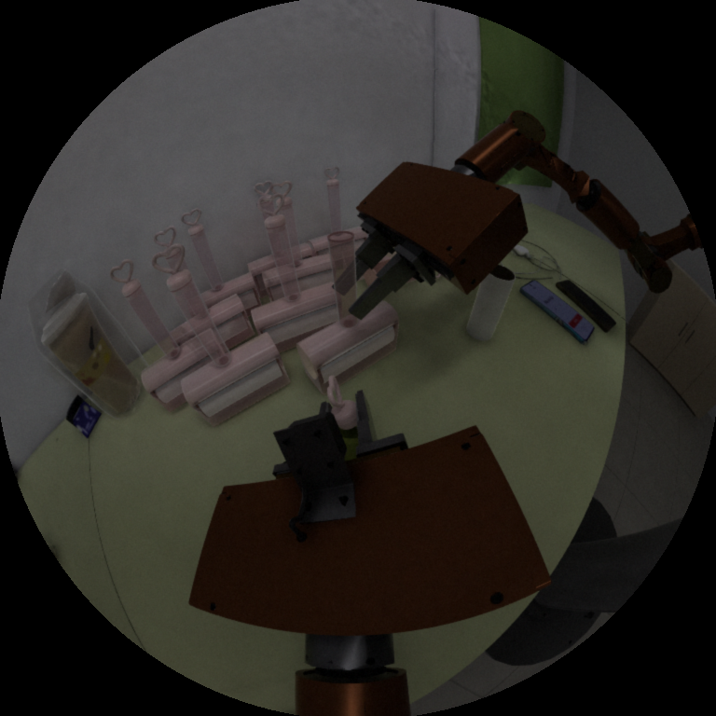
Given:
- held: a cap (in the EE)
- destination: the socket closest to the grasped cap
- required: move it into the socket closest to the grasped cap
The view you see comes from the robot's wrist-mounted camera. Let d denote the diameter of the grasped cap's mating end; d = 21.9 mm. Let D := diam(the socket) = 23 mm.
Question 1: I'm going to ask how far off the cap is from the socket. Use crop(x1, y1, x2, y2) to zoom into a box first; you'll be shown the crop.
crop(300, 360, 400, 460)
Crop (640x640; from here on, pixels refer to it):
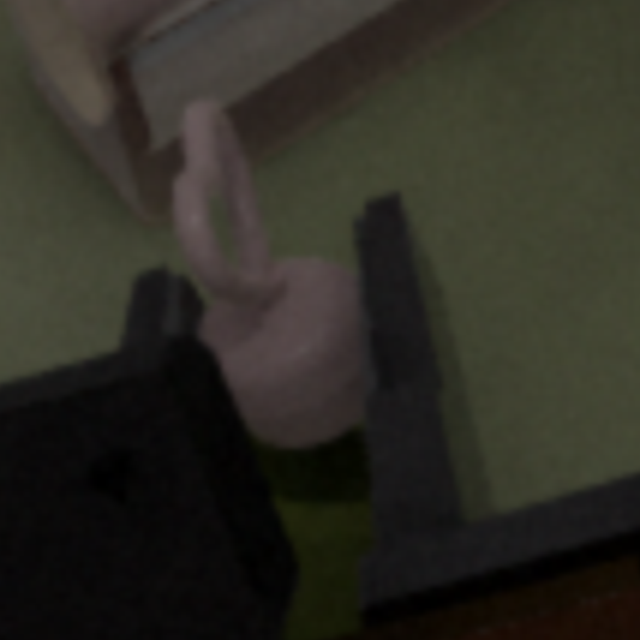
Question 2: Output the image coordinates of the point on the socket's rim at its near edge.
[323, 505]
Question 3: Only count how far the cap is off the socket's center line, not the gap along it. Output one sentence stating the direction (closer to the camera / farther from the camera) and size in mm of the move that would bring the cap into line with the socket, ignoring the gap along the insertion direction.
Move it 3.1 mm farther from the camera.
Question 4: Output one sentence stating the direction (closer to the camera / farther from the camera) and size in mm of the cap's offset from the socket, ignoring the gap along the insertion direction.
The cap is 3.1 mm closer to the camera.
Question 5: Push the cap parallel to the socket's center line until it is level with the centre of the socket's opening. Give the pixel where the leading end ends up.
[315, 473]
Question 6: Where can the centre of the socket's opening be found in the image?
[323, 462]
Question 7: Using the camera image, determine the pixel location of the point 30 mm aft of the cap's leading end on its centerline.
[220, 209]
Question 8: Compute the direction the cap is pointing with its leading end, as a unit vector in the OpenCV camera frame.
[0.35, 0.83, 0.43]
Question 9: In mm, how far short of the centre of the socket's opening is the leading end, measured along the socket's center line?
11.3 mm
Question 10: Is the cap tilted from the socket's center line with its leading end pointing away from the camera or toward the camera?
away
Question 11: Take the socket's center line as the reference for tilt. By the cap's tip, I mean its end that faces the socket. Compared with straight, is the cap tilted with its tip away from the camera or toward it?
It's tilted with its tip away from the camera.
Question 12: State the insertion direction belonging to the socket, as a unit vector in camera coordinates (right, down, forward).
[-0.02, 0.98, 0.17]
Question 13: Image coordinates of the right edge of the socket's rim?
[413, 463]
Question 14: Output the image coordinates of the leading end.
[316, 393]
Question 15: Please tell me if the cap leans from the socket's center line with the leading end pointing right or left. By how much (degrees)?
right, 22°
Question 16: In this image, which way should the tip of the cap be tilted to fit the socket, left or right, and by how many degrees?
Left, 22 degrees
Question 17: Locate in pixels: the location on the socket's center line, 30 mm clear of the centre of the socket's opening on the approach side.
[326, 244]
